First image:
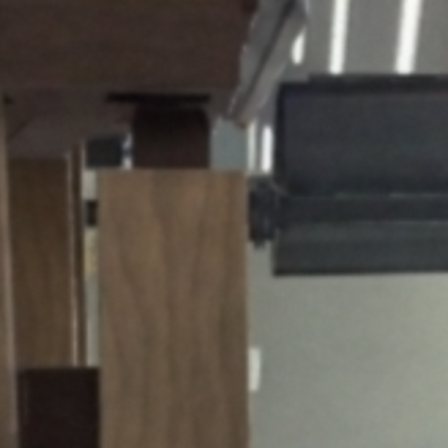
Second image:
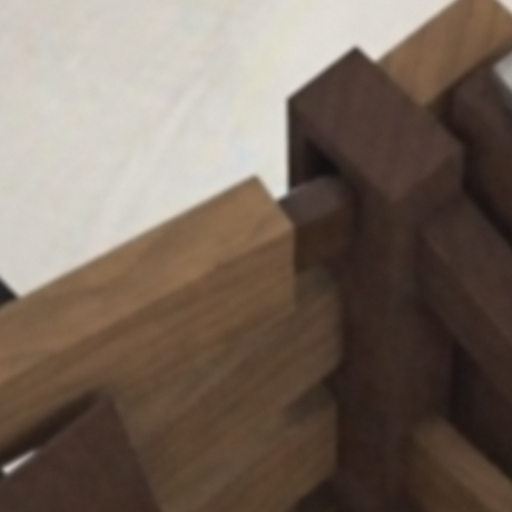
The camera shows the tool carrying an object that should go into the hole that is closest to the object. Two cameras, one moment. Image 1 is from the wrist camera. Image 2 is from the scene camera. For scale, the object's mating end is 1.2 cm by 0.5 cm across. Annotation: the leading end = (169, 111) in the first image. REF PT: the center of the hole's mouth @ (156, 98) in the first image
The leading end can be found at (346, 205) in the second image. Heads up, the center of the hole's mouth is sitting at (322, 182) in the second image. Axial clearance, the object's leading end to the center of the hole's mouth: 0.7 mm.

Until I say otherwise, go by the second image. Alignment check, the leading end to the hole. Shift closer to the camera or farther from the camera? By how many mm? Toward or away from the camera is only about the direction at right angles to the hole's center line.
4.0 mm farther
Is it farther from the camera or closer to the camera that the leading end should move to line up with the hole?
Farther
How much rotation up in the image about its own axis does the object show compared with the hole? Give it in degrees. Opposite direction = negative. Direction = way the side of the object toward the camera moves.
0
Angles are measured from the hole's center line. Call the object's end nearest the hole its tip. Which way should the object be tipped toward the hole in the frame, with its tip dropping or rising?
rising
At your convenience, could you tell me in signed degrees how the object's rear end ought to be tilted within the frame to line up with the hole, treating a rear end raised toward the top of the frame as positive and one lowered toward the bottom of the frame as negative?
-10°
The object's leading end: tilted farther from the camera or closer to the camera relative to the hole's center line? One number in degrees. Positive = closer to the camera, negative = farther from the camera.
4
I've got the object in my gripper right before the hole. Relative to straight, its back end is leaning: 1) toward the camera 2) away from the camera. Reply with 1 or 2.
2
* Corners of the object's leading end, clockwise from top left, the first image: (132, 105), (208, 106), (206, 117), (132, 116)
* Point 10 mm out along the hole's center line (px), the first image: (157, 169)
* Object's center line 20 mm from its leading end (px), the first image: (172, 242)
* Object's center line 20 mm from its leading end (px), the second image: (207, 279)
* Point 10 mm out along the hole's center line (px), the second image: (262, 229)
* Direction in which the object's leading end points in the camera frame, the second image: [0.85, -0.45, 0.26]
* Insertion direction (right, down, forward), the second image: [0.74, -0.58, 0.33]
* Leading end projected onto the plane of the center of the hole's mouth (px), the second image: (351, 202)
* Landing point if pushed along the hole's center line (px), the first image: (169, 106)
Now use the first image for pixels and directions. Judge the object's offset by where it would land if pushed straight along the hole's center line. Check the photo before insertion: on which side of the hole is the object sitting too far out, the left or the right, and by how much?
The right, 2.0 mm
